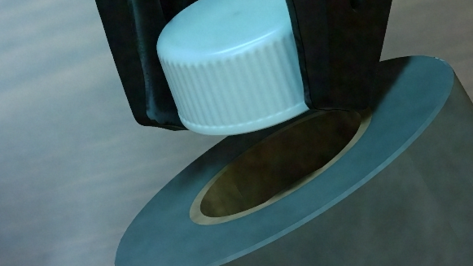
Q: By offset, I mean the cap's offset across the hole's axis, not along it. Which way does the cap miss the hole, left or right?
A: right

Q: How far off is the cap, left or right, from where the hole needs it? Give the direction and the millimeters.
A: 4.2 mm right

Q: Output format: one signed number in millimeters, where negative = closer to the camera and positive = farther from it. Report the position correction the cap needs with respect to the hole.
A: -5.2

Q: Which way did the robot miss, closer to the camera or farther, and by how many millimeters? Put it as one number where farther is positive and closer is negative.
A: +5.2 mm

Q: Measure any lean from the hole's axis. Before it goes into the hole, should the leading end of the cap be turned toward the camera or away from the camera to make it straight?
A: toward

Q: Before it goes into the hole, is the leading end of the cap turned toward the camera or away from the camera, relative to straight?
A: away

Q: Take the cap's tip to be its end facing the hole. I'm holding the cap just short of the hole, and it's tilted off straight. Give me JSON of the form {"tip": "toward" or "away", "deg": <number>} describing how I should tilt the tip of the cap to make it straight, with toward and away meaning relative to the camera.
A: {"tip": "toward", "deg": 9.0}

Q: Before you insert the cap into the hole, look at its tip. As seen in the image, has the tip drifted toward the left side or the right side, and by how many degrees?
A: The left side, 10.4 degrees
